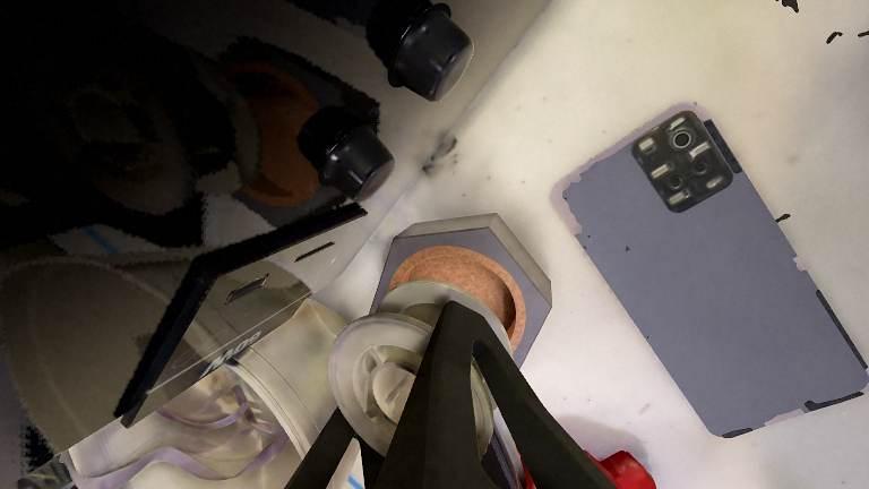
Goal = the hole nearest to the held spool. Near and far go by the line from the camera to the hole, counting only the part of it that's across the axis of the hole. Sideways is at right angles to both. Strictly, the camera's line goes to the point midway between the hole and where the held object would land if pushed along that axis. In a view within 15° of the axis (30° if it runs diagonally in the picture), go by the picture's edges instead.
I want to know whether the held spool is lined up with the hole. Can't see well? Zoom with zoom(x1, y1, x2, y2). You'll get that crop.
zoom(340, 220, 590, 470)
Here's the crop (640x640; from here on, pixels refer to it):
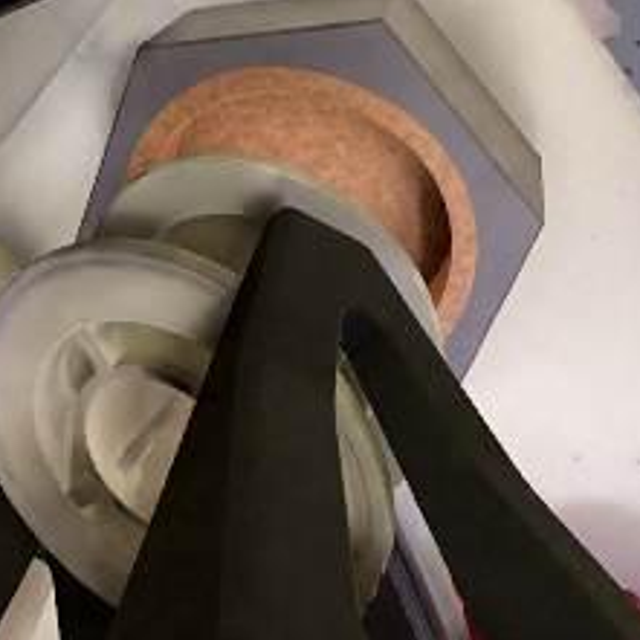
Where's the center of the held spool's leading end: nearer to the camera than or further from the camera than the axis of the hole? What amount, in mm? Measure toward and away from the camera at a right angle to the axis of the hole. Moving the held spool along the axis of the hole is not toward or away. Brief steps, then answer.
Leading end at (254, 332), hole at (291, 237)
Gap along the axis ≈ 38.6 mm
Pushed straight in, it lands at (305, 224)
Its miss has a component of 17.8 px nearer to the camera
Scale that way ≈ 4.78 px/mm
Offset = 17.8 / 4.78 = 3.7 mm
Answer: 3.7 mm nearer
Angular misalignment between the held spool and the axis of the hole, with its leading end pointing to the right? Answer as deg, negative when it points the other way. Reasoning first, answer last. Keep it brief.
Leading end at (254, 332)
30 mm back along its center line: (154, 450)
If it were straight, that would be at (193, 460)
The difference has a component of 39.5 px to the left
At about 8.22 px/mm, that's 39.5 / 8.22 = 4.8 mm
Its tail end leans asin(4.8 / 30) = 9° that way, so its leading end points to the right
Answer: 9
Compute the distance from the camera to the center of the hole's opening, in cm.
18.9 cm
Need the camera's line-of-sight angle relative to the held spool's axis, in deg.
38
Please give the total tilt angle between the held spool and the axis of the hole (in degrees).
10
